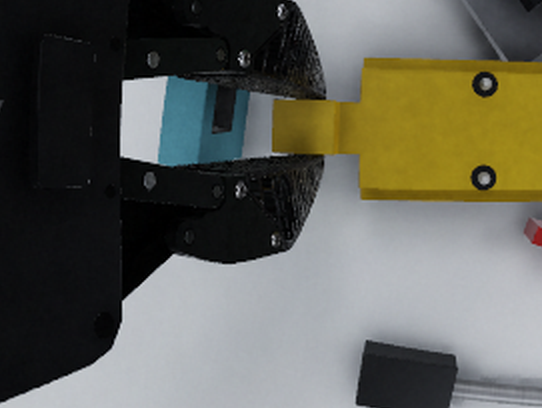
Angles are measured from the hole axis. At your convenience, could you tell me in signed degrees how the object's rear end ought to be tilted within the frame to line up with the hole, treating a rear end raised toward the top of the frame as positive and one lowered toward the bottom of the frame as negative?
-7°

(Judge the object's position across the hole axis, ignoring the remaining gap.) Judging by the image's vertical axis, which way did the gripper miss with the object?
Down

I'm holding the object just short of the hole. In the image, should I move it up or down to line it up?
up
